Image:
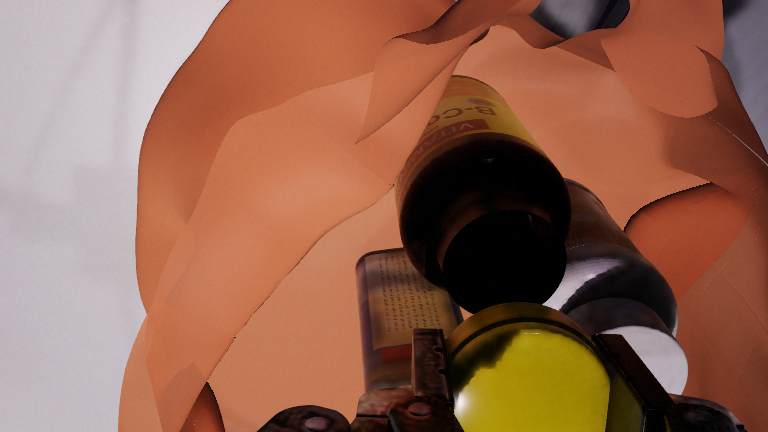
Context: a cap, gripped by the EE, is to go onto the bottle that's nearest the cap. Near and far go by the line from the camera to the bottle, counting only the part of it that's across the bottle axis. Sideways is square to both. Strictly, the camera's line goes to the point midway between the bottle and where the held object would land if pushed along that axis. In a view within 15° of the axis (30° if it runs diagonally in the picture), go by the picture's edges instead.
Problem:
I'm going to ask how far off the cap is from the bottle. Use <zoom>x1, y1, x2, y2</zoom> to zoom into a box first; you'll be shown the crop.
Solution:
<zoom>330, 112, 650, 432</zoom>
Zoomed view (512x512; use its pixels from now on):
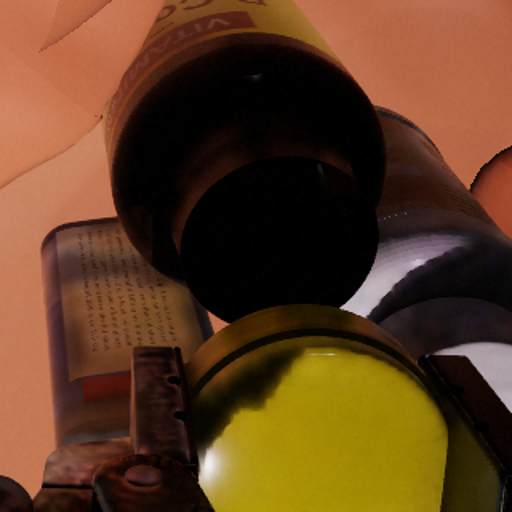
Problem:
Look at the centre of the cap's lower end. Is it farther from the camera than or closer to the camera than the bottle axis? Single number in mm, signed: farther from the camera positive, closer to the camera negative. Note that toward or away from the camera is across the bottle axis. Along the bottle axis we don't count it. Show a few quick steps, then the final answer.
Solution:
Leading end at (298, 427), bottle at (279, 247)
Gap along the axis ≈ 17.6 mm
Pushed straight on, it lands at (274, 360)
Its miss has a component of 104.6 px farther from the camera
Scale that way ≈ 5.2 px/mm
Offset = 104.6 / 5.2 = 20.1 mm
=> +20.1
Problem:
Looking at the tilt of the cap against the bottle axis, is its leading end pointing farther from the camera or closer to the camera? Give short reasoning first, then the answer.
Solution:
Leading end at (298, 427)
10 mm back along its center line: (310, 461)
If it were straight, that would be at (313, 471)
The difference has a component of 10.4 px closer to the camera
At about 5.47 px/mm, that's 10.4 / 5.47 = 1.9 mm
Its tail end leans asin(1.9 / 10) = 11° that way, so its leading end points farther from the camera
=> Farther
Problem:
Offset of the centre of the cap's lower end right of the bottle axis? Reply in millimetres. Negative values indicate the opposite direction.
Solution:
-7.2
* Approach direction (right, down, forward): [-0.05, -0.42, 0.91]
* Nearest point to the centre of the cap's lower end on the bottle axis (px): (304, 307)
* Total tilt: 11 degrees
